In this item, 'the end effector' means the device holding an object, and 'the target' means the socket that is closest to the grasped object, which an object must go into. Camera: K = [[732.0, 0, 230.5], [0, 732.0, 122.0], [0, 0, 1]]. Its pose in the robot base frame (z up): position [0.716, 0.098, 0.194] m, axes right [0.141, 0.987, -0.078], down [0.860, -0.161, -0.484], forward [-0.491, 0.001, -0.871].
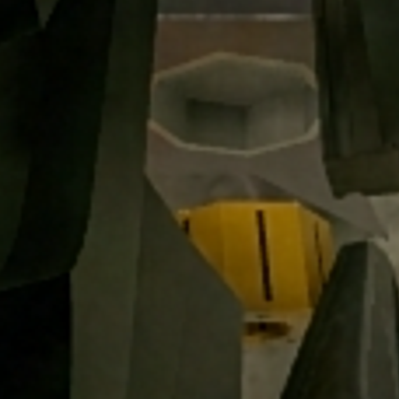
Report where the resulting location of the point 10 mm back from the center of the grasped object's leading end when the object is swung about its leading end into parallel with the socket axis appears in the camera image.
(233, 287)
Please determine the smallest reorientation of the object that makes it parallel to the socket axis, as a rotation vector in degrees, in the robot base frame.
[0, -2, -4]
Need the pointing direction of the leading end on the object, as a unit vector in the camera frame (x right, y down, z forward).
[-0.07, -0.89, 0.45]
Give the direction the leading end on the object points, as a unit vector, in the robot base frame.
[-1.00, 0.07, 0.04]
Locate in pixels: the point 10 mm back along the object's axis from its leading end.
(238, 287)
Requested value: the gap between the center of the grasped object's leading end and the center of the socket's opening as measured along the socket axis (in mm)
23.8
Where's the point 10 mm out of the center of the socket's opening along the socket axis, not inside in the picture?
(235, 157)
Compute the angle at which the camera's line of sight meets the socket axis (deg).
60
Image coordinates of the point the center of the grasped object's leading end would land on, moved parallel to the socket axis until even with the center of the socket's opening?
(234, 109)
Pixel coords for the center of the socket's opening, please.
(235, 110)
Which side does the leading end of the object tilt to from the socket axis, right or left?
left
